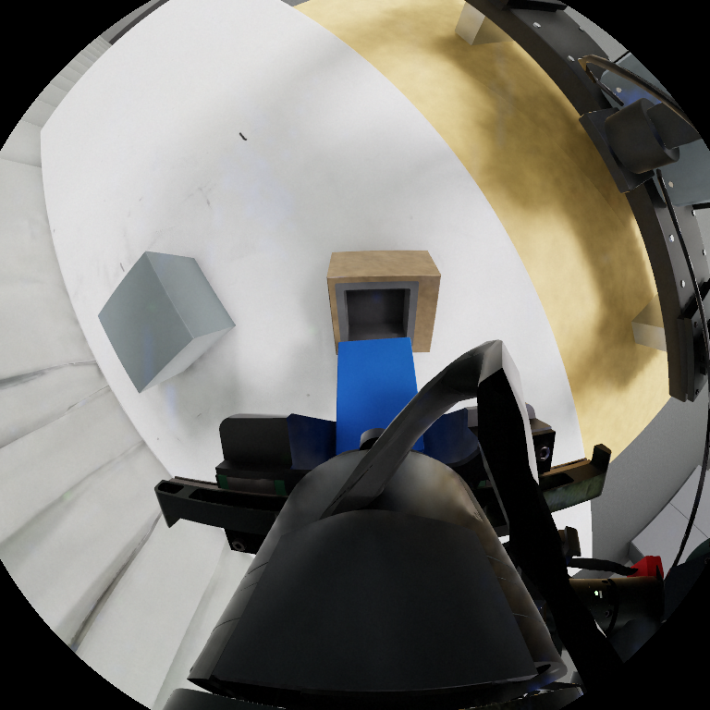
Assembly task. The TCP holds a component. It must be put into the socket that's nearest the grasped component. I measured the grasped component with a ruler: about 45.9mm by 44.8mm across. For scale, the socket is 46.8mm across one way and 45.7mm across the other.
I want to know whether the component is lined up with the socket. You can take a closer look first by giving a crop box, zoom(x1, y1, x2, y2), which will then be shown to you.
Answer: zoom(310, 250, 560, 500)
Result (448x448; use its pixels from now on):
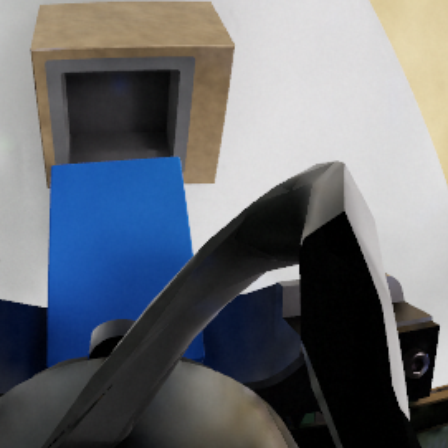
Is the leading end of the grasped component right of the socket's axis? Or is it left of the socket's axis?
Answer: Left
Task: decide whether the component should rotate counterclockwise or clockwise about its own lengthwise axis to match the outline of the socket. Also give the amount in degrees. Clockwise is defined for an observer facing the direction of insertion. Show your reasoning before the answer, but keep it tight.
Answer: Across its leading end, its midline runs from (60, 199) to (177, 191)
Matched to the socket, that would run from (59, 197) to (176, 193)
So it's rolled about 4° counterclockwise
So: 4° clockwise
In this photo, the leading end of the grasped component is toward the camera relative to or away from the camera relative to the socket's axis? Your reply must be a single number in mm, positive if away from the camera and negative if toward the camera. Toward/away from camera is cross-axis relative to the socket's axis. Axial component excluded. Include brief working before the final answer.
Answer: Leading end at (118, 195), socket at (120, 121)
Gap along the axis ≈ 29.3 mm
Pushed straight in, it lands at (115, 148)
Its miss has a component of 26.8 px away from the camera
Scale that way ≈ 1.93 px/mm
Offset = 26.8 / 1.93 = 13.9 mm
So: +13.9
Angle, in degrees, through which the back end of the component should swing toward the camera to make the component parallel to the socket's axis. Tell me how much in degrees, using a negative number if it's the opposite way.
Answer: +14
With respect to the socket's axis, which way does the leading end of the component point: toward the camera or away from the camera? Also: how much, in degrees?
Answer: 14° toward
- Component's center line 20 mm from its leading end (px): (121, 242)
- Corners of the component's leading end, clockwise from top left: (50, 164), (180, 155), (174, 221), (68, 228)
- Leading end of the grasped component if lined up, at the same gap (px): (125, 167)
